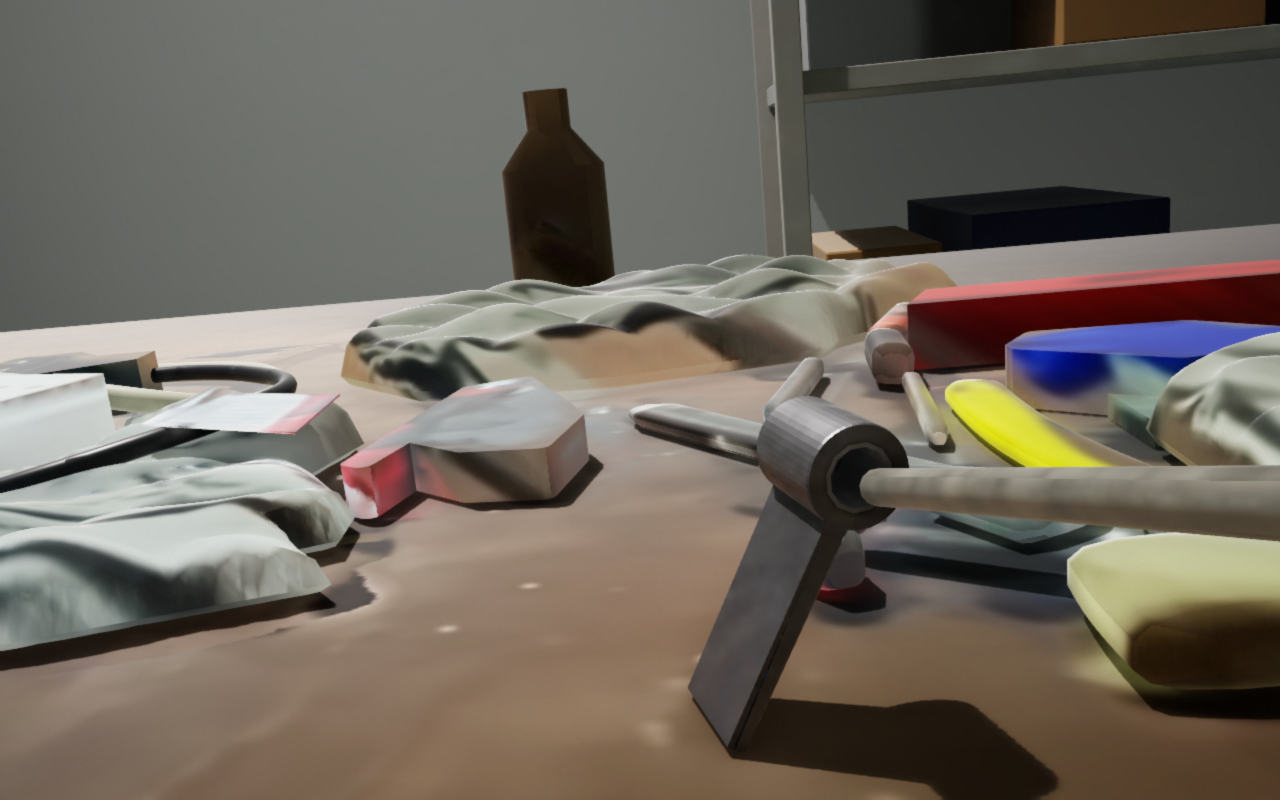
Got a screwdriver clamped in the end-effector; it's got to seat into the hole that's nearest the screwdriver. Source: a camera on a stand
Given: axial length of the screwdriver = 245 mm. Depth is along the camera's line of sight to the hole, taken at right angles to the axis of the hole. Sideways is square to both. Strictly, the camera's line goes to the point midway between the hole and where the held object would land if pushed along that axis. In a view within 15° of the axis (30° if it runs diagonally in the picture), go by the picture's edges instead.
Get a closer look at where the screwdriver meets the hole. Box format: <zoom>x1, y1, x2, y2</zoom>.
<zoom>780, 360, 1010, 590</zoom>
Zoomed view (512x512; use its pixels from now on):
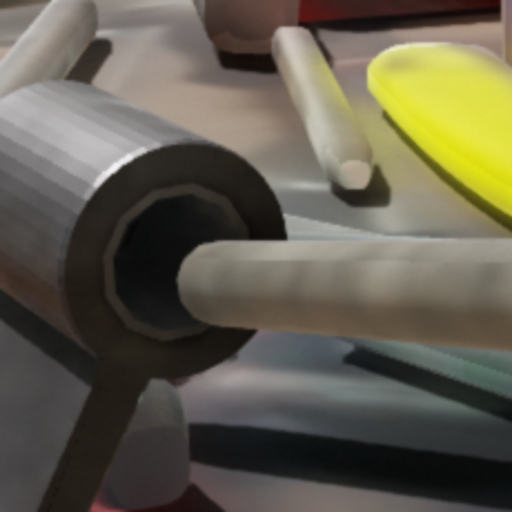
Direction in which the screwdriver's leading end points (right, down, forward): [-0.15, 0.07, 0.99]
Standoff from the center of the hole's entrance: 4.7 mm
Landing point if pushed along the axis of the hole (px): [181, 262]
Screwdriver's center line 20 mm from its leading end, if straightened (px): [392, 386]
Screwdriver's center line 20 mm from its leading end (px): [354, 288]
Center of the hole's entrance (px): [177, 262]

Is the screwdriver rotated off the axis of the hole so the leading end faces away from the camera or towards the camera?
Away

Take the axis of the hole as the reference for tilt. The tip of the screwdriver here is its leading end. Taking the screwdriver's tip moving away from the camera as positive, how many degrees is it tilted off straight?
14°
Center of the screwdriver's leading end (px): [216, 283]

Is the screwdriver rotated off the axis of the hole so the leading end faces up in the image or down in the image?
Down
